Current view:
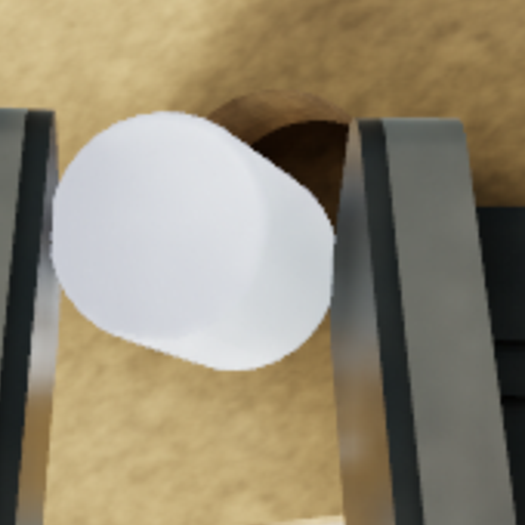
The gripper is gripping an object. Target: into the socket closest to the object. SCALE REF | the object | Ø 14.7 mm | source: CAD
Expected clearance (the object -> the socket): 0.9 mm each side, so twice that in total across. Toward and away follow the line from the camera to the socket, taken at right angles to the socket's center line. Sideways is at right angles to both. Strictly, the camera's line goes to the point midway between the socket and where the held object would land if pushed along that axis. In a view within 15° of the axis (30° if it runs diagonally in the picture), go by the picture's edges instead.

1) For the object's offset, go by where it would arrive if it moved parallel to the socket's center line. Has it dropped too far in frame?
Yes
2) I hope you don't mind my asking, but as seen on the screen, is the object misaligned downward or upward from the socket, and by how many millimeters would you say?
Downward, 5 mm
